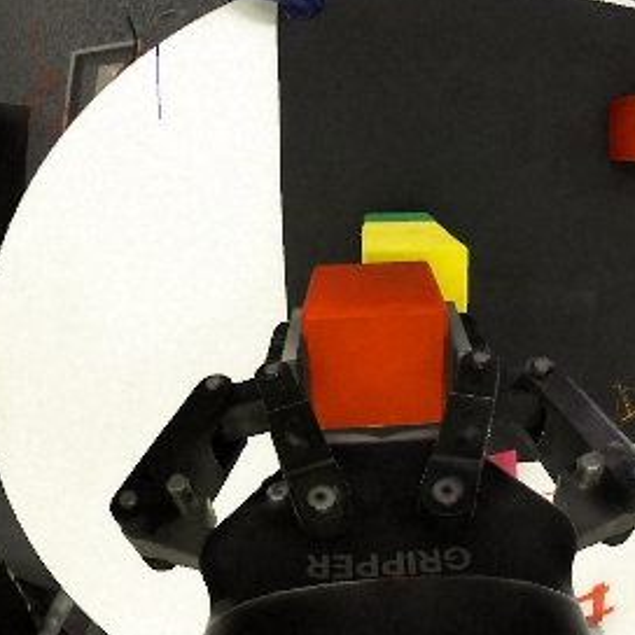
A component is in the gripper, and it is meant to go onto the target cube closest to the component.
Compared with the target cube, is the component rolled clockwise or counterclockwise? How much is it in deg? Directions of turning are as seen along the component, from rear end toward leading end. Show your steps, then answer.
Across its leading end, its midline runs from (319, 316) to (428, 310)
Matched to the target cube, that would run from (319, 315) to (428, 311)
So it's rolled about 1° counterclockwise
Answer: Counterclockwise, 1°
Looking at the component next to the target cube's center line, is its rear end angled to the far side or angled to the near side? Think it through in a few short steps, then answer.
Leading end at (373, 313)
30 mm back along its center line: (375, 346)
If it were straight, that would be at (374, 337)
The difference has a component of 9.7 px to the far side
At about 2.4 px/mm, that's 9.7 / 2.4 = 4.0 mm
Its rear end leans asin(4.0 / 30) = 8° that way, so its leading end points to the near side
Answer: Far side
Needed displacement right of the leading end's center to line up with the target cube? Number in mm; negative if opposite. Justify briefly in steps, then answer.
Leading end at (373, 313), target cube at (416, 299)
Gap along the axis ≈ 10.9 mm
Pushed straight on, it lands at (373, 306)
Its miss has a component of 43.9 px left
Scale that way ≈ 2.13 px/mm
Offset = 43.9 / 2.13 = 20.6 mm
Answer: +20.6
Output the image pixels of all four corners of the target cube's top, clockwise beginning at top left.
(363, 250), (467, 247), (465, 344), (367, 348)
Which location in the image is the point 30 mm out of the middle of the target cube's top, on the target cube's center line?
(424, 319)
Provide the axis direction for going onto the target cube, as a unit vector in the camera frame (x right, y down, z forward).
[-0.03, -0.24, 0.97]
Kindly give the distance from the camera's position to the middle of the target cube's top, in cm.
21.7 cm
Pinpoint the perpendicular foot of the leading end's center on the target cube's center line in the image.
(419, 306)
